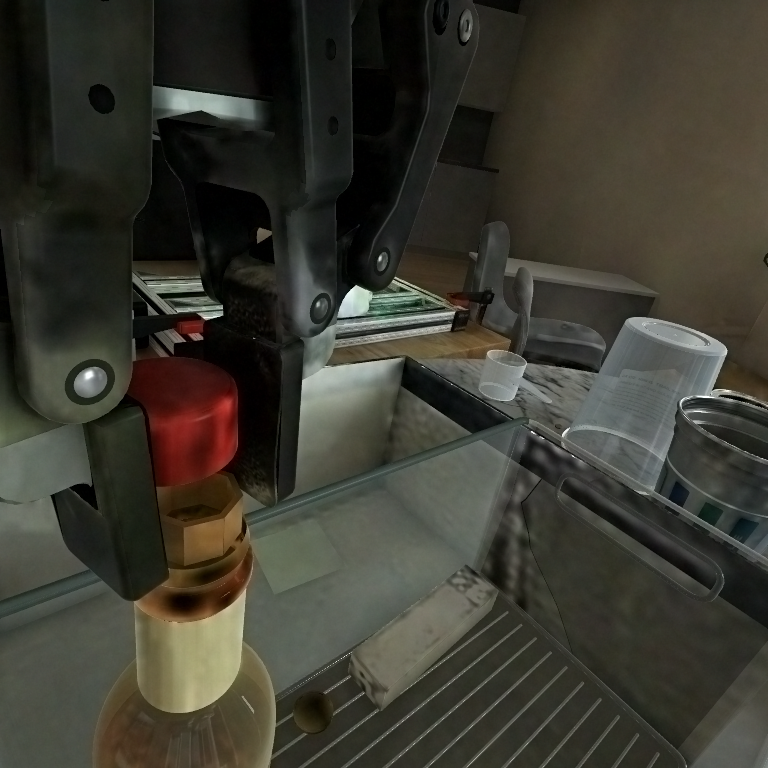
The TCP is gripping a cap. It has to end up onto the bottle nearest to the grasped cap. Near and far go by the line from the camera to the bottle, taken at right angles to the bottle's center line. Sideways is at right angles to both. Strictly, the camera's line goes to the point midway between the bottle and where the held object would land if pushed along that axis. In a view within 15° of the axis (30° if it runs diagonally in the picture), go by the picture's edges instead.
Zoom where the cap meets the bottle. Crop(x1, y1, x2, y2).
crop(60, 360, 280, 580)
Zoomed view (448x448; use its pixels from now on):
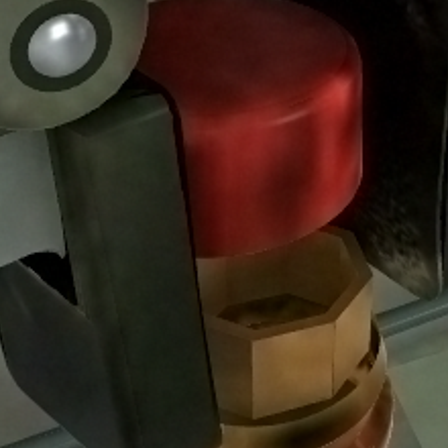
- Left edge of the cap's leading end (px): (79, 187)
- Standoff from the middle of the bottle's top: 12.3 mm
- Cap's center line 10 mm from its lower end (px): (220, 84)
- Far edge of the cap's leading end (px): (228, 106)

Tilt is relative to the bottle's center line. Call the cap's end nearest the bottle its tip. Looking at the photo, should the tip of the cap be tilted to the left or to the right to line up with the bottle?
To the left.

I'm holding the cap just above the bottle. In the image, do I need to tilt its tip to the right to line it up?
No
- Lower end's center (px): (227, 174)
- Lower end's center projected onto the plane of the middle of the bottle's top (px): (230, 275)
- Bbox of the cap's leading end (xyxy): [80, 106, 361, 259]
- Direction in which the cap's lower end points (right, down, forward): [-0.14, 0.87, 0.47]
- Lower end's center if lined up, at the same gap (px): (271, 172)
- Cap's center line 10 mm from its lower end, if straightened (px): (225, 83)
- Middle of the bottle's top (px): (272, 272)

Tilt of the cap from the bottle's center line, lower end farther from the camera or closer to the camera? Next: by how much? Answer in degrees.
Farther, 0.6°
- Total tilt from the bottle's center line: 2.3°
